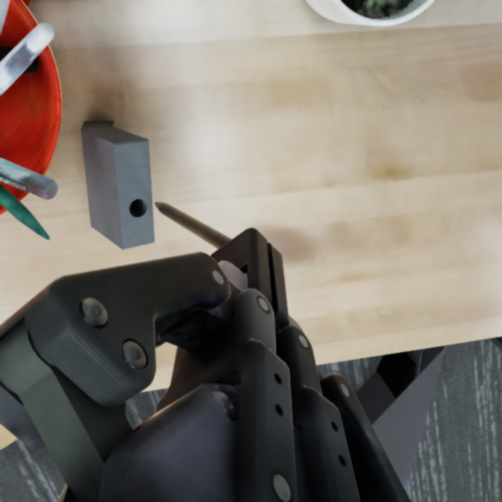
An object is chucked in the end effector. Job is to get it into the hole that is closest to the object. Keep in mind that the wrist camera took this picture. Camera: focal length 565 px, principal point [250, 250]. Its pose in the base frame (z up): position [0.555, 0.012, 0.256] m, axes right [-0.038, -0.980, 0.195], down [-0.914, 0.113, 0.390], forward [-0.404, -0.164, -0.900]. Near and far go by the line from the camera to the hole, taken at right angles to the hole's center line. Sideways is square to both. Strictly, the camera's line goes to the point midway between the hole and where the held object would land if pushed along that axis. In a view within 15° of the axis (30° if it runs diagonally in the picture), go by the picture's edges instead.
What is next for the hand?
Tilt the object's rear end 15° away from the viewer, pivoting on its leading end. Move the object 7.1 mm toward the bottom of the picture and 6.9 mm toward the viewer. Then push it straight in.

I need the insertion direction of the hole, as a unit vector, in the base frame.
[0.00, 0.41, -0.91]

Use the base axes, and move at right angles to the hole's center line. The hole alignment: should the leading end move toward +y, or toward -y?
+y

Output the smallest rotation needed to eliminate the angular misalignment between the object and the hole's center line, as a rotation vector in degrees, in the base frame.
[12, -8, -4]

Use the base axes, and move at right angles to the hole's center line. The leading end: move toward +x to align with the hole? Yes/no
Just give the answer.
no
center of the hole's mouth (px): [138, 208]
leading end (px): [155, 203]
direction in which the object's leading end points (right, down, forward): [-0.38, -0.21, 0.90]
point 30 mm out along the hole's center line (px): [163, 222]
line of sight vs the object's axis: 15°
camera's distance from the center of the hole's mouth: 32.2 cm
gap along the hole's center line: 2.4 mm
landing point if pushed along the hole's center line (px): [154, 202]
